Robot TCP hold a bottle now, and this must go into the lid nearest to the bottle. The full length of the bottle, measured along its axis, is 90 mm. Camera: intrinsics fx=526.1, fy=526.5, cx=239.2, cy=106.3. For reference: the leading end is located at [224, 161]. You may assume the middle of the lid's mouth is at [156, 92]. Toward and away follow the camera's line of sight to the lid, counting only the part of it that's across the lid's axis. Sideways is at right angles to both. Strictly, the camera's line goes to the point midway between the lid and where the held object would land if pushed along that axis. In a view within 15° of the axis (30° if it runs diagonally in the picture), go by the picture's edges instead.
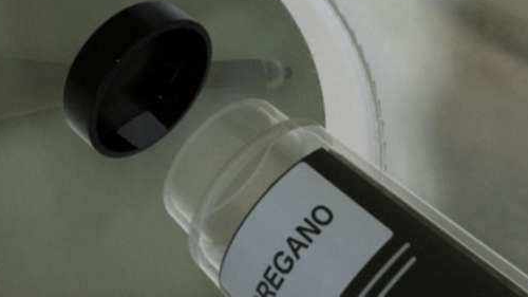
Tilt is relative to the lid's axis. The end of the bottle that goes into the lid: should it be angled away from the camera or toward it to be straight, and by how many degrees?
Toward the camera, 10°
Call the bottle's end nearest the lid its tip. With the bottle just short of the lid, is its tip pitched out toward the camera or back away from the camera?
Back away from the camera
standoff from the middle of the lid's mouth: 28.0 mm
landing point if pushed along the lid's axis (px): [150, 102]
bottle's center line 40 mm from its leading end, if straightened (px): [353, 266]
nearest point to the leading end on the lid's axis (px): [230, 151]
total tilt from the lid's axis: 10°
